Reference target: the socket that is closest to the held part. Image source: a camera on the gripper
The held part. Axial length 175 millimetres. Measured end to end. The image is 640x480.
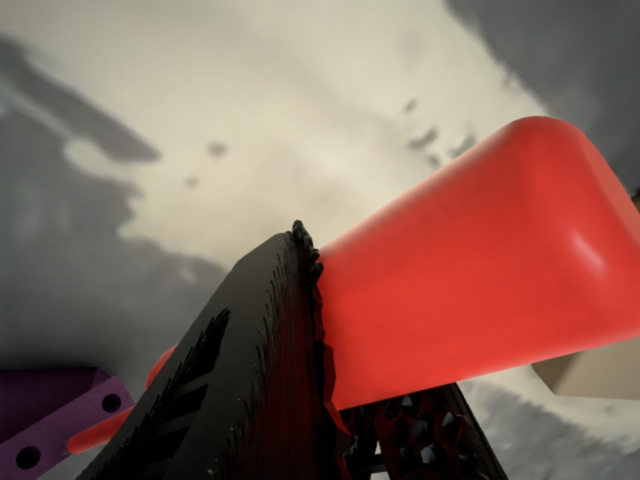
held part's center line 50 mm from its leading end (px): (121, 424)
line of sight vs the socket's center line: 12 degrees
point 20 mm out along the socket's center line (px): (43, 449)
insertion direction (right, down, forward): [-0.65, 0.43, 0.63]
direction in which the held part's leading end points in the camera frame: [-0.67, 0.43, 0.61]
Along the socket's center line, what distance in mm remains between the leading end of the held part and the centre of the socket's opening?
Hard to tell when looking along the axis: probably 0 to 20 mm. A side view would settle it.
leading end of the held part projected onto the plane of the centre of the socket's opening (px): (55, 453)
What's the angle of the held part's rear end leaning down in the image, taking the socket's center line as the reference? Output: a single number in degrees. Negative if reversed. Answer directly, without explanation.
0
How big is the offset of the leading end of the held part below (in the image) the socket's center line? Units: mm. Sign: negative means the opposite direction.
-2.0
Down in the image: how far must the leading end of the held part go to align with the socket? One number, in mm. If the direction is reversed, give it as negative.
2.0
